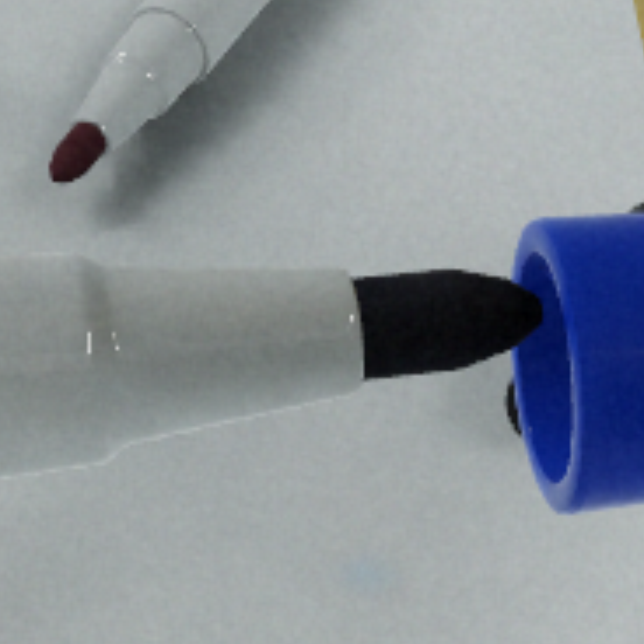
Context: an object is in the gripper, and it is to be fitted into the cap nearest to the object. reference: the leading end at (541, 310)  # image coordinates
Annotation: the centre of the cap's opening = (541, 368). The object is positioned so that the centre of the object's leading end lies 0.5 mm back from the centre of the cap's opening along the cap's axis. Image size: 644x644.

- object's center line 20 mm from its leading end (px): (91, 358)
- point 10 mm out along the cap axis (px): (329, 389)
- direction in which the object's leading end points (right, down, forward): [0.97, -0.13, 0.20]
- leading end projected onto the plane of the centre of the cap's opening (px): (551, 309)

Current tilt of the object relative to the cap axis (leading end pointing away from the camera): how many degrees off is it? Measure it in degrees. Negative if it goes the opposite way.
-1

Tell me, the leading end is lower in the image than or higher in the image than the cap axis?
higher

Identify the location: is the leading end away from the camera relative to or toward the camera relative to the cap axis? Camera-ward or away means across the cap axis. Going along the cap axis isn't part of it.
toward

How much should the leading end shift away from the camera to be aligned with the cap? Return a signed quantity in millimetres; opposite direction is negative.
3.2
